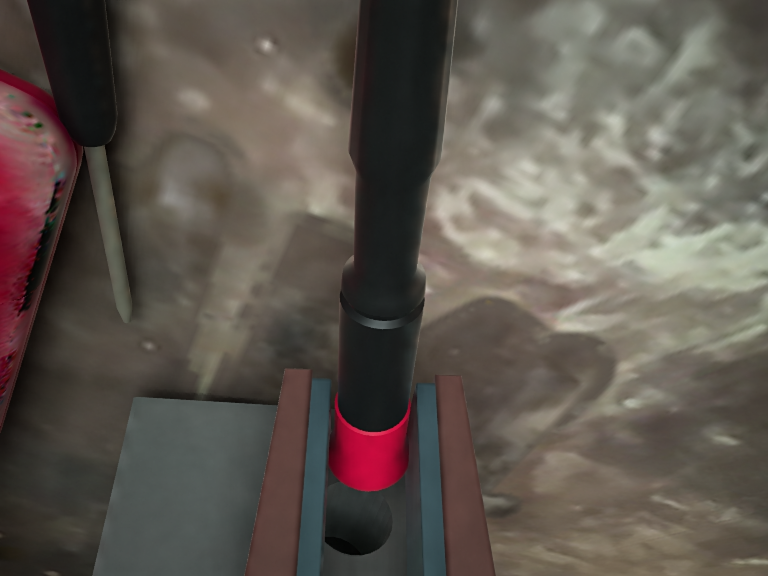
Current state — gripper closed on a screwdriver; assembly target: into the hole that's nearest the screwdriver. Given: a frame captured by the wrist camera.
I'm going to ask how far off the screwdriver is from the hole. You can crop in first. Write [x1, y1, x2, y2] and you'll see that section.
[170, 126, 620, 576]
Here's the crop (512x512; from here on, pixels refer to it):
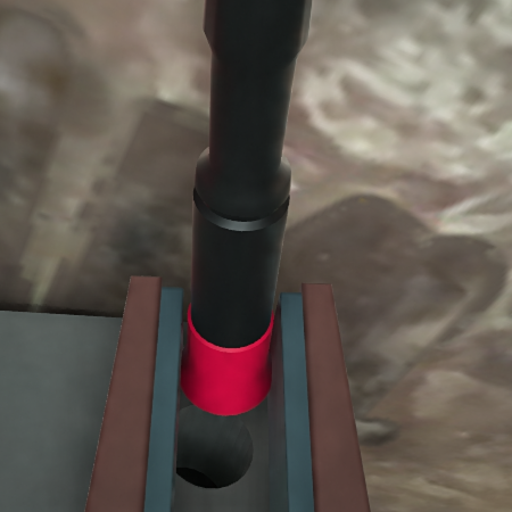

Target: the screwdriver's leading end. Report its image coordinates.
[225, 374]

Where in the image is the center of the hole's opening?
[208, 444]

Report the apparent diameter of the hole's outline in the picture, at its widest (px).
92

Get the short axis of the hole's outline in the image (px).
82

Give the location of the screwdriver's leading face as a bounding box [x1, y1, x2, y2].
[177, 333, 273, 419]

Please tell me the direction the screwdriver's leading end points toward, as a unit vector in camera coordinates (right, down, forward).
[-0.06, 0.71, 0.70]

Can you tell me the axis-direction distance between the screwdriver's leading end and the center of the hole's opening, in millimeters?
19.5

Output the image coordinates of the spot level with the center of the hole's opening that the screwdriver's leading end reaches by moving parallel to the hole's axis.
[199, 443]

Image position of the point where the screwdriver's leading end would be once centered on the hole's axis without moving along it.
[235, 375]

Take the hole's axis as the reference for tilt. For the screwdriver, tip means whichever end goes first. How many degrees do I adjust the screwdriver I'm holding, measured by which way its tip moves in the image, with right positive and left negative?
-8°

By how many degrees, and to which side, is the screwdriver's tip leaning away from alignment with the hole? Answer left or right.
8 degrees, right

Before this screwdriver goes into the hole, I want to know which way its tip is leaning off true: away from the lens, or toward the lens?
Away from the lens

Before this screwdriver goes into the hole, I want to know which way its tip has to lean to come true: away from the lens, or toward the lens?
Toward the lens

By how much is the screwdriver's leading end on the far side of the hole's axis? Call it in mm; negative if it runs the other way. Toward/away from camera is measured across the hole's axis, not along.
-0.5
